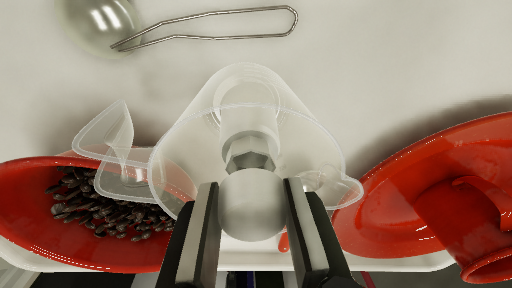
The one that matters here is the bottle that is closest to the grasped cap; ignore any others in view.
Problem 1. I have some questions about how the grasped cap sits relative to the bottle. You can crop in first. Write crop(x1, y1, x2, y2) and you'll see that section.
crop(140, 120, 290, 270)
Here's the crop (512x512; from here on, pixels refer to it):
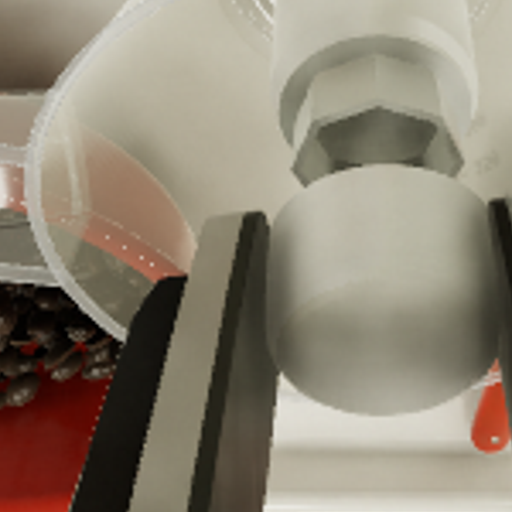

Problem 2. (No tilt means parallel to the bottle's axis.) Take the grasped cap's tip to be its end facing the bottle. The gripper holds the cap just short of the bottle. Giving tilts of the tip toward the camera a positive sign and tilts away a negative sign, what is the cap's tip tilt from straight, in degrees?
-4°

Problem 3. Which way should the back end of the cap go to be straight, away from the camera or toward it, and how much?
Away from the camera, 4 degrees.

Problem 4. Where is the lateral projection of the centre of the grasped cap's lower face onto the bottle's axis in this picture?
(382, 240)

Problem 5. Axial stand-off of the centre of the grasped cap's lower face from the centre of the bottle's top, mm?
14 mm

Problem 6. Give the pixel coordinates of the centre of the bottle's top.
(378, 166)

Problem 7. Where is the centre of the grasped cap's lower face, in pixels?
(384, 255)

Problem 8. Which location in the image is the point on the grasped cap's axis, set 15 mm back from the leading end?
(387, 352)

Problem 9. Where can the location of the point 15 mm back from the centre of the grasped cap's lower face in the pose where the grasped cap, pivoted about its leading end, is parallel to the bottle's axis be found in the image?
(389, 358)

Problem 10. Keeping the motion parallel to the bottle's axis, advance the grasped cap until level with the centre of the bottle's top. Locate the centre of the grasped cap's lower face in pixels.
(380, 180)

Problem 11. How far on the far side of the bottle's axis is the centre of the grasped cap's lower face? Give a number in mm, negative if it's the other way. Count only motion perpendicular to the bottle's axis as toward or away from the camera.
3

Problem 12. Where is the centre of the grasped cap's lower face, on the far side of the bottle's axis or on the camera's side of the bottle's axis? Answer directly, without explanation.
far side

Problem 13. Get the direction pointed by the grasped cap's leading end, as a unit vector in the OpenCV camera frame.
[-0.04, -0.54, 0.84]
